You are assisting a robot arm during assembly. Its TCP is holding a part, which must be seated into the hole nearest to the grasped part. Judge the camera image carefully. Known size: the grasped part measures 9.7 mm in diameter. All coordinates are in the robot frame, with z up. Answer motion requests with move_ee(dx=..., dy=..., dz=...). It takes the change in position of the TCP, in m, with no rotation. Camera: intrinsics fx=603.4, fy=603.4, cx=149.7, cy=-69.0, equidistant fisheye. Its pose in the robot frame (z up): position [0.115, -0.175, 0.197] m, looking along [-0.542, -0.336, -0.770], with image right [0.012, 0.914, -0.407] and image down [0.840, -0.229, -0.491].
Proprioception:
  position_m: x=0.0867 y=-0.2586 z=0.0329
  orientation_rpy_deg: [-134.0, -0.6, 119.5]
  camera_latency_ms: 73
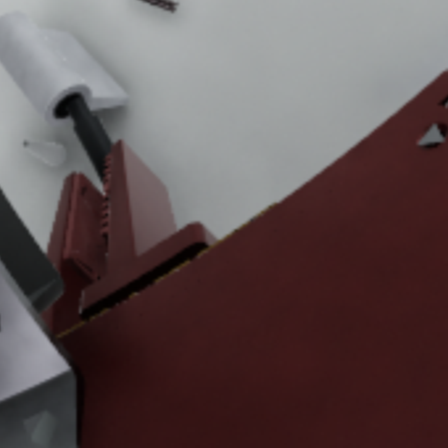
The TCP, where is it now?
x=0.0867 y=-0.2586 z=0.0329

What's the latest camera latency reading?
73 ms

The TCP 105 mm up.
move_ee(dx=0.0000, dy=0.0000, dz=0.1050)
